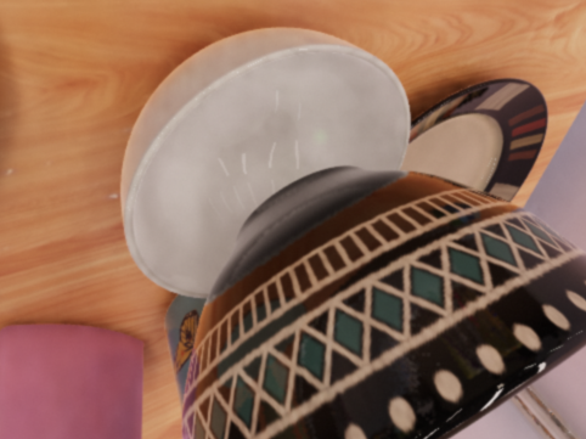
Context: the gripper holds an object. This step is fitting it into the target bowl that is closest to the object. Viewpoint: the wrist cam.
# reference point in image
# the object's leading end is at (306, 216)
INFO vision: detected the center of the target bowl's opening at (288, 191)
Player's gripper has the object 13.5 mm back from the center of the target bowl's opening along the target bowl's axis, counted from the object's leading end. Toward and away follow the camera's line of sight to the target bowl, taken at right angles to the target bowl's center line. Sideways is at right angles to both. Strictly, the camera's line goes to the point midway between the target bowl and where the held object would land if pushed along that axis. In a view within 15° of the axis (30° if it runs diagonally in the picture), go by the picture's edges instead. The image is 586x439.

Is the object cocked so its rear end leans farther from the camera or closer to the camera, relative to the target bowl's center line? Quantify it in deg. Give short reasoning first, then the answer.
If it were straight, the object would be seen about 57° from end-on
It's seen about 67° from end-on
Its rear end leans 67 - 57 = 10° farther from the camera, so its leading end points closer to the camera
Final answer: farther, 10 degrees
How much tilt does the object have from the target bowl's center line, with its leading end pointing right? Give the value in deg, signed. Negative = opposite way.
6
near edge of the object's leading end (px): (282, 185)
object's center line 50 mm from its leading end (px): (395, 376)
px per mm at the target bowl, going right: 2.6
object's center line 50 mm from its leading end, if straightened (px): (408, 361)
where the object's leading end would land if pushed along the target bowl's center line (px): (288, 190)
